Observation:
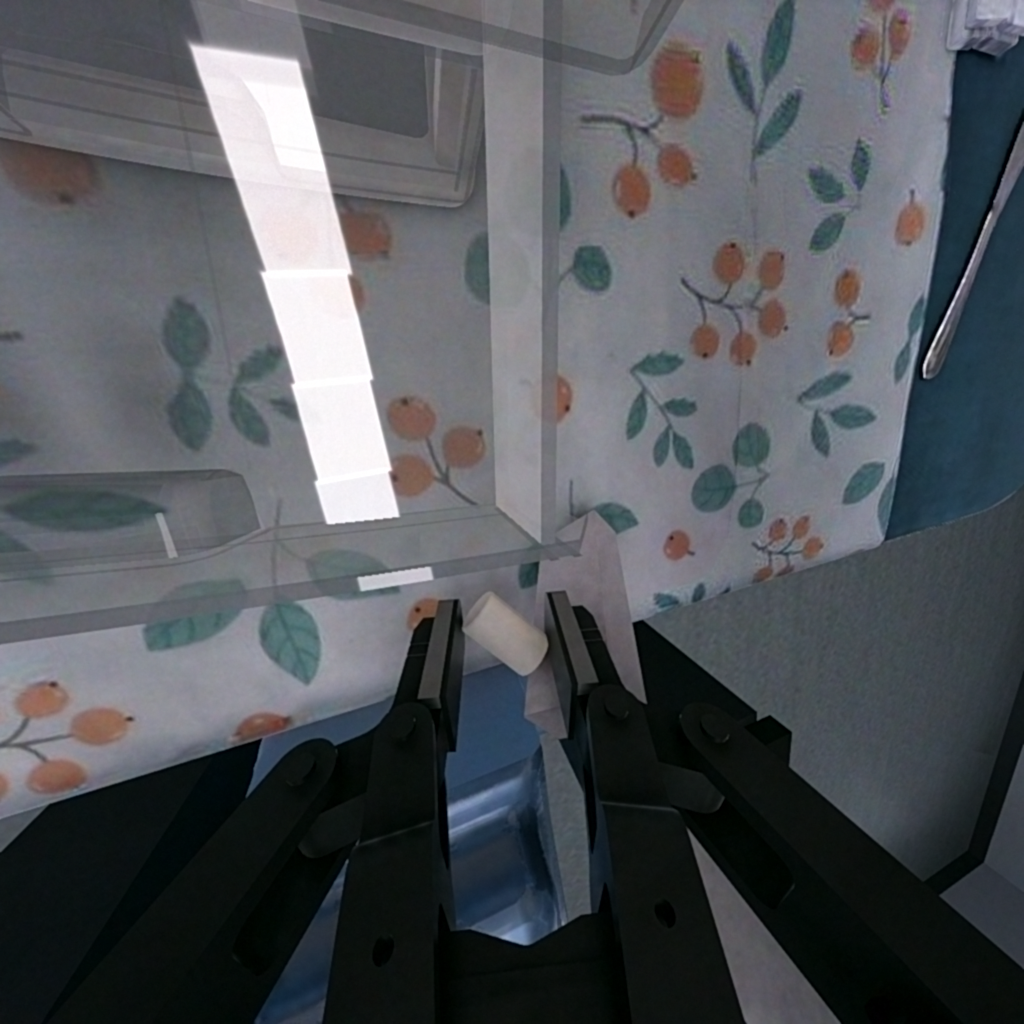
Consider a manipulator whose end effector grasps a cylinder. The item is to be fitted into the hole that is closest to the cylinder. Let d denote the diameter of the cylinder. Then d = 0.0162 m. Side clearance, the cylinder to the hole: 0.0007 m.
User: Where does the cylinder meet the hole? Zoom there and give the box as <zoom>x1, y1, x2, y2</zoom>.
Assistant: <zoom>430, 570, 620, 760</zoom>
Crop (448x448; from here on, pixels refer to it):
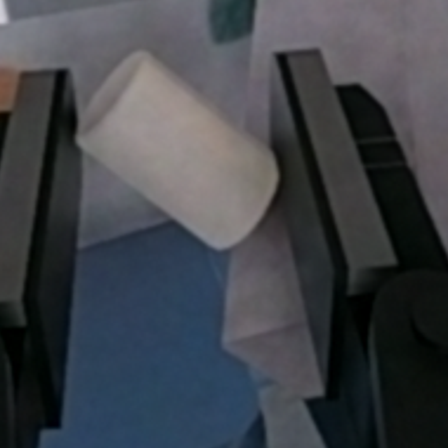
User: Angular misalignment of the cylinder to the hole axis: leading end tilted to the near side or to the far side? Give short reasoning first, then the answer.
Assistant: If it were straight, the cylinder would be seen about 52° from end-on
It's seen about 66° from end-on
Its rear end leans 66 - 52 = 14° to the far side, so its leading end points to the near side
So: Near side
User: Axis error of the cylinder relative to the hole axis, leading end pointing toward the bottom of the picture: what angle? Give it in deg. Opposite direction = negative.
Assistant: 1
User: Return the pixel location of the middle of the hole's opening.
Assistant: (305, 197)
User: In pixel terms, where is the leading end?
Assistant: (245, 200)
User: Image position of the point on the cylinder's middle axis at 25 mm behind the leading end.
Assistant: (118, 101)
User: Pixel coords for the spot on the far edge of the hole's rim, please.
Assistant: (275, 176)
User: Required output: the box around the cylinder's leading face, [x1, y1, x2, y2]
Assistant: [210, 152, 281, 251]
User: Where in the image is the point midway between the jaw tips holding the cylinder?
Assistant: (176, 138)
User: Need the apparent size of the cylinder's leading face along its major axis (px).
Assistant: 112 px
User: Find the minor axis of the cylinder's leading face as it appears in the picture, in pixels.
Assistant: 46 px
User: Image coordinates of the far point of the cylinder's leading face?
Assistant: (228, 186)
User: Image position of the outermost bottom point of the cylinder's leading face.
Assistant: (214, 248)
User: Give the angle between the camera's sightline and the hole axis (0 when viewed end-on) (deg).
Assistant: 49°
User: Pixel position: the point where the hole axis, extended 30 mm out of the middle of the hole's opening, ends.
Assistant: (172, 96)
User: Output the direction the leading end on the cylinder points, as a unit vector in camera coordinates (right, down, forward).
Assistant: [0.76, 0.64, 0.12]
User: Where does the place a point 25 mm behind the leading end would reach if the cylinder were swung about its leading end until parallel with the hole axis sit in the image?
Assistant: (126, 114)
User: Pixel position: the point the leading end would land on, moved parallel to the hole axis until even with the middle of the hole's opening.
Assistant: (285, 229)
